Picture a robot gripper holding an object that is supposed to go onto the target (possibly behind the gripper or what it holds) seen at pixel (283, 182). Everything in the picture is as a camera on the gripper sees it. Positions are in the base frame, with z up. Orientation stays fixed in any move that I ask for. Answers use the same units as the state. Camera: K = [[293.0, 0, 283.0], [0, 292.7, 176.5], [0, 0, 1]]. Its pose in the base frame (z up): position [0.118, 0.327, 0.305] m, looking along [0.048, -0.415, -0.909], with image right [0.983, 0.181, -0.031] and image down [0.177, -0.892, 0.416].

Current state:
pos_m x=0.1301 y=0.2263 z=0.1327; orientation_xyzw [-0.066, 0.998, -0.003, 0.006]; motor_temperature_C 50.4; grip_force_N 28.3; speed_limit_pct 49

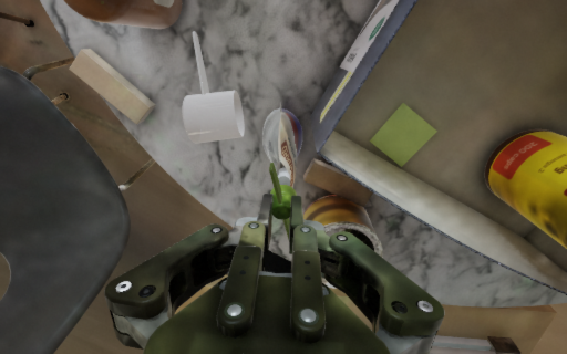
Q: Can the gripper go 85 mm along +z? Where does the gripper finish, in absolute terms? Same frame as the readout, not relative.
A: x=0.1301 y=0.2263 z=0.2177
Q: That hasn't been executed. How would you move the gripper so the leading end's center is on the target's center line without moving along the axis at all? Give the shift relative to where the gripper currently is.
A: x=-0.0010 y=0.0044 z=0.0000
